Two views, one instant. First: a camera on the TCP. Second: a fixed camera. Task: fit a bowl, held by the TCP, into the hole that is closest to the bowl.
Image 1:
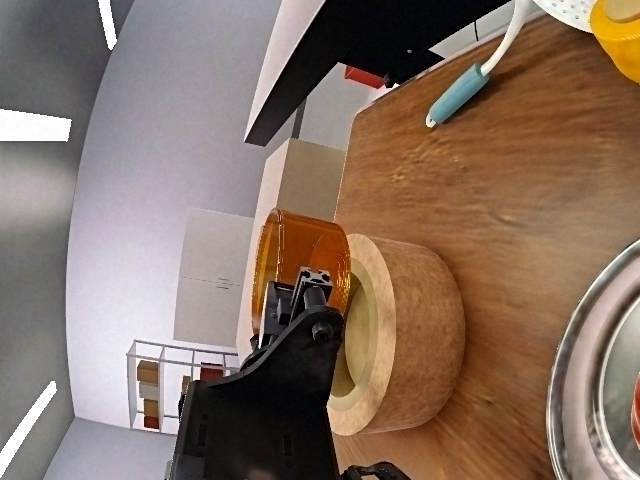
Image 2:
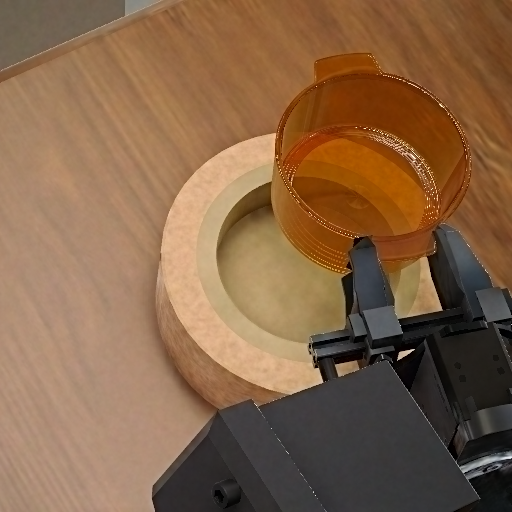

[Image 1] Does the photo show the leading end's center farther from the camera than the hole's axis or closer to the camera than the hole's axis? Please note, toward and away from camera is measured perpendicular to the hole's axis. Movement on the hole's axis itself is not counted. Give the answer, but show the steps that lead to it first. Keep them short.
Image 1: leading end at x=325, y=283, hole at x=338, y=333
Image 2: leading end at x=357, y=199, hole at x=309, y=257
Let g be the gap along the axis, d the offset away from image 1's camera, and s the offset downward in image 1
s ≈ -31.9 mm
In image 1 it looks 10.3 mm out along the axis: 0.92 g + 0.4 d + 0.03 s = 10.3
In image 2 it looks 12.2 mm across the axis (right is positive): -0.91 d - 0.41 s = 12.2
Solving: g = 11.8 mm, d = 1.0 mm
Answer: farther
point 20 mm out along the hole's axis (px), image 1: x=308, y=332
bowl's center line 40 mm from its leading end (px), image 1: x=263, y=275
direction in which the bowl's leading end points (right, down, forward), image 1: [0.94, 0.16, 0.31]
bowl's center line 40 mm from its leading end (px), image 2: x=373, y=153
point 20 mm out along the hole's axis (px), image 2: x=316, y=237
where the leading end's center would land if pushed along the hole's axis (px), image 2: x=352, y=211
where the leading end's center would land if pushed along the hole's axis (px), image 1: x=342, y=285
